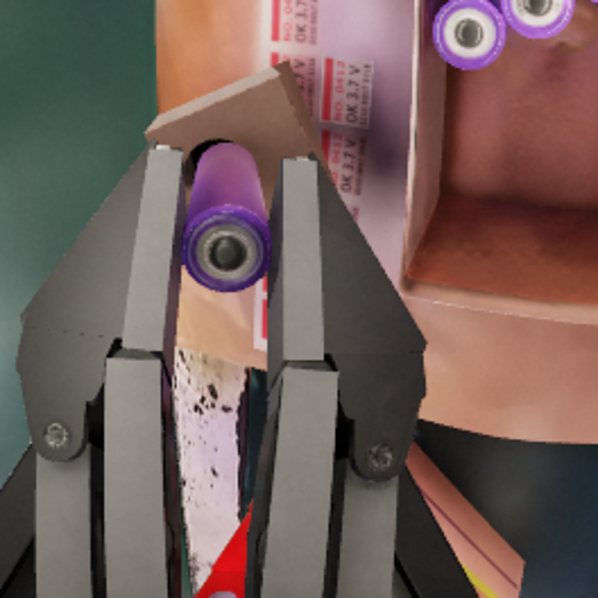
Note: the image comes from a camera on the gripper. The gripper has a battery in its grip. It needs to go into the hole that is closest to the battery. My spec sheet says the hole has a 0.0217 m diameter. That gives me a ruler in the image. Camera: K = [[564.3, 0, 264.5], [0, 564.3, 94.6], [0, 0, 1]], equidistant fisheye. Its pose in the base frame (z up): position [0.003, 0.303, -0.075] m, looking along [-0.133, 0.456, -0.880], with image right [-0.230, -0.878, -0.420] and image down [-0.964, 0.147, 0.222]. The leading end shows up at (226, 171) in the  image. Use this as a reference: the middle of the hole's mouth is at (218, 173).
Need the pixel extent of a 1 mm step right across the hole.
3.2
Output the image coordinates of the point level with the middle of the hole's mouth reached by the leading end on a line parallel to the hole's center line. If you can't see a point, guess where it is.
(226, 166)
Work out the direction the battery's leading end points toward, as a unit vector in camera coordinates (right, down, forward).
[-0.06, -0.11, 0.99]
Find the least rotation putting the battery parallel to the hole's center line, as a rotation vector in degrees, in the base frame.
[0, 0, 0]
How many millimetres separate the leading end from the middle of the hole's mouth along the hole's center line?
Can't tell exactly when looking along the axis: roughly 0 to 13 mm. A look from the side would settle it.
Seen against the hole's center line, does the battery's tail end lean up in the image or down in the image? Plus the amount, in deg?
Up, 1°
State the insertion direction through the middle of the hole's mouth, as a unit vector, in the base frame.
[0.00, 0.49, -0.87]
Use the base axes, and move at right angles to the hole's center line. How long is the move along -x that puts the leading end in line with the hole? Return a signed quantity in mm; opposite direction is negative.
1.4
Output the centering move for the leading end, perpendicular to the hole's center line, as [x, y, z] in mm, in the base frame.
[-1.4, 2.7, 1.5]
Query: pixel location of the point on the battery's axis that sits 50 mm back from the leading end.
(226, 227)
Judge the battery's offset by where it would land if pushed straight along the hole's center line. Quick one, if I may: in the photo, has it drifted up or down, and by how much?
Up, 2.1 mm
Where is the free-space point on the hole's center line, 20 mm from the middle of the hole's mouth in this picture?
(216, 191)
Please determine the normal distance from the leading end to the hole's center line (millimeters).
3.4 mm
